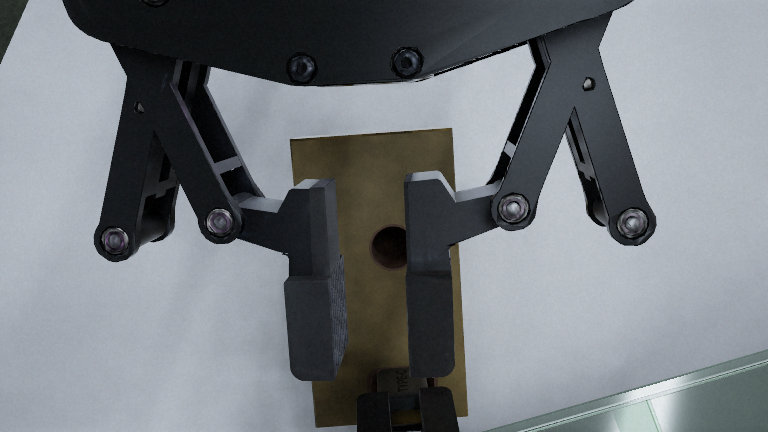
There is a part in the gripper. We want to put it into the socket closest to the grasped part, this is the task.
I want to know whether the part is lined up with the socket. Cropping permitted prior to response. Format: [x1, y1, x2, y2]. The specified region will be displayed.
[320, 302, 450, 432]
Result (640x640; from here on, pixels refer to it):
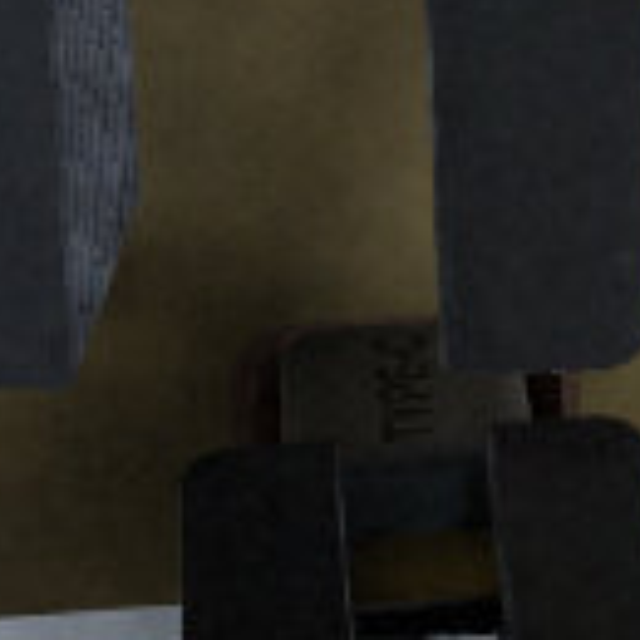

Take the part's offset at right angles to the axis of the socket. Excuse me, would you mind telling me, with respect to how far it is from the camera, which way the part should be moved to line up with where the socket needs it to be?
Farther from the camera

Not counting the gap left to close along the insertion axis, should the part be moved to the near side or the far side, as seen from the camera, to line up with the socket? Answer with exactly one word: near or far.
far

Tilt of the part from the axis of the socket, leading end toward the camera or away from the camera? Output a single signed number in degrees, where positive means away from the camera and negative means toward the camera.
-4

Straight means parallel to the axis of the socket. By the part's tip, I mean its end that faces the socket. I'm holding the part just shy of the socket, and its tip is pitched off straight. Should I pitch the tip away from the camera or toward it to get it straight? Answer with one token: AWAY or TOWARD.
AWAY

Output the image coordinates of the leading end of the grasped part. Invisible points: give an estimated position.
(400, 382)

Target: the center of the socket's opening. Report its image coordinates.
(408, 425)

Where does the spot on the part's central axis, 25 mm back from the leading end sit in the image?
(426, 611)

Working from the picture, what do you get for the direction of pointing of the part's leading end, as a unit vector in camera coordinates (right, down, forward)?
[-0.03, -0.21, 0.98]

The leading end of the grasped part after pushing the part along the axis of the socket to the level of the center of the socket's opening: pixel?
(399, 371)
